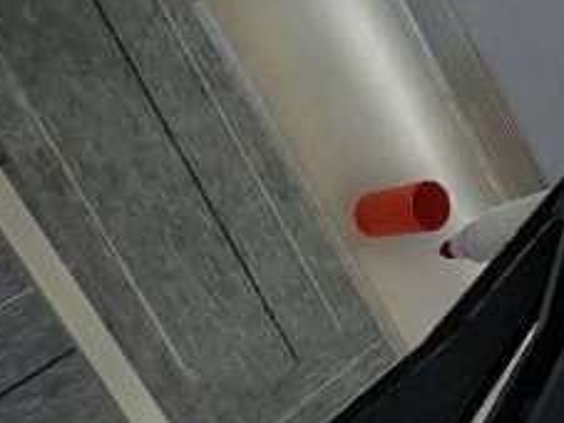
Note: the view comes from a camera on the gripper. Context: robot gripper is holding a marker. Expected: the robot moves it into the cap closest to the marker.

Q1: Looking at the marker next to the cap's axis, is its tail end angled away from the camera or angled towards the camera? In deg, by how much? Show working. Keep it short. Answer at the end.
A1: If it were straight, the marker would be seen about 36° from end-on
It's seen about 33° from end-on
Its tail end leans 36 - 33 = 3° towards the camera, so its leading end points away from the camera
Final answer: 3° towards
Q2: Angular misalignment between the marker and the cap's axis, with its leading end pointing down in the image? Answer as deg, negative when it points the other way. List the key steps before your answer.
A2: Leading end at [441, 251]
20 mm back along its center line: [498, 236]
If it were straight, that would be at [504, 247]
The difference has a component of 11.0 px up in the image
At about 5.45 px/mm, that's 11.0 / 5.45 = 2.0 mm
Its tail end leans asin(2.0 / 20) = 6° that way, so its leading end points down in the image
Final answer: 6
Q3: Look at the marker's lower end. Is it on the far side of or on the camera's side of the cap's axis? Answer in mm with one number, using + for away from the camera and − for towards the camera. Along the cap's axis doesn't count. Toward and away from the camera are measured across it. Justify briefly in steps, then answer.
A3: Leading end at [441, 251], cap at [430, 205]
Gap along the axis ≈ 1.1 mm
Pushed straight in, it lands at [438, 252]
Its miss has a component of 2.7 px away from the camera
Scale that way ≈ 4.03 px/mm
Offset = 2.7 / 4.03 = 0.7 mm
Final answer: 0.7
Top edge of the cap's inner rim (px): [428, 183]
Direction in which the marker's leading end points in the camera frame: [-0.56, 0.24, 0.79]
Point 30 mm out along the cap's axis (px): [526, 191]
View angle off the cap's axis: 35°
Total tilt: 6°
